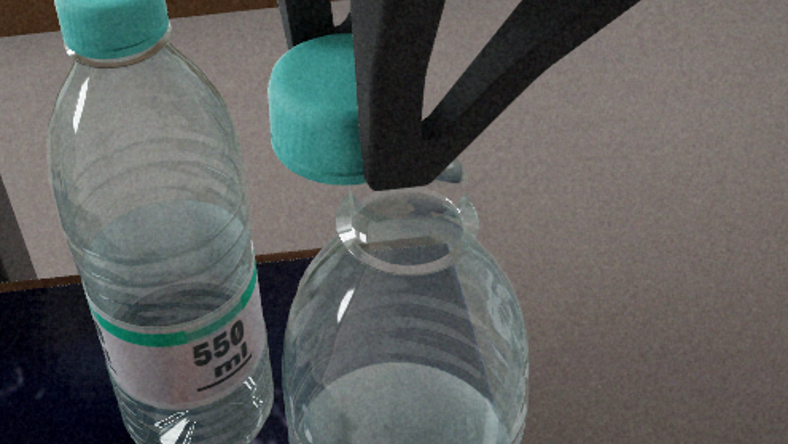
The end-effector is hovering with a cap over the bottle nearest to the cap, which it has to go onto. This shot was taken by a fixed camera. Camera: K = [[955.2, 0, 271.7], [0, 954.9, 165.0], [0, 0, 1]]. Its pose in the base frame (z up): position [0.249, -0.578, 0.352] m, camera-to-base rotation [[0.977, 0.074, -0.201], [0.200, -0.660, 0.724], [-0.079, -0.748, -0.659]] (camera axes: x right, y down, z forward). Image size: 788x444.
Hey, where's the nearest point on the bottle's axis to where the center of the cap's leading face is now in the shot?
(408, 136)
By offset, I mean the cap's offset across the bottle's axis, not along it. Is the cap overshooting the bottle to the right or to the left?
left
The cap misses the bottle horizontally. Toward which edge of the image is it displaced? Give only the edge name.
left
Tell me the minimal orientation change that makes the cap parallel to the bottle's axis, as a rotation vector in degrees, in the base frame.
[0, -1, 0]
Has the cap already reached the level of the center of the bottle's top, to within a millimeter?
No
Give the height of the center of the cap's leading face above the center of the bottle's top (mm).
24.2
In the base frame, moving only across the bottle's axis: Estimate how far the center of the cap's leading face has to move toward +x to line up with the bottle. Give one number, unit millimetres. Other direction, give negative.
13.1
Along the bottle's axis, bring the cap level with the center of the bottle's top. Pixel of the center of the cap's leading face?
(348, 217)
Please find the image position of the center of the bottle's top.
(406, 218)
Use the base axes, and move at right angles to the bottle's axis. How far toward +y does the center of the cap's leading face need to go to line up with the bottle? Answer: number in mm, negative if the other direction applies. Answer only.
1.2
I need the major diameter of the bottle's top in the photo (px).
142
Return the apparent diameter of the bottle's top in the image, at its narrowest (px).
99
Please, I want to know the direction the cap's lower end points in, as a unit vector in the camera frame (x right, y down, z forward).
[0.07, 0.74, 0.67]
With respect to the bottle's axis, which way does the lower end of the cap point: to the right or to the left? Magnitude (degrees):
1° left
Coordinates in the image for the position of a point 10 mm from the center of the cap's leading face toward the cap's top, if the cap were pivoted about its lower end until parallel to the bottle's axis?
(343, 97)
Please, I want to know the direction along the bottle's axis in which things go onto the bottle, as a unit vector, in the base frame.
[0.00, 0.00, -1.00]
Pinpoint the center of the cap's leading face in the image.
(345, 135)
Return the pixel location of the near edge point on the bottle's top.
(408, 271)
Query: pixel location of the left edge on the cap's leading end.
(271, 135)
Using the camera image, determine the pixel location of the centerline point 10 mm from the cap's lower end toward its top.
(344, 98)
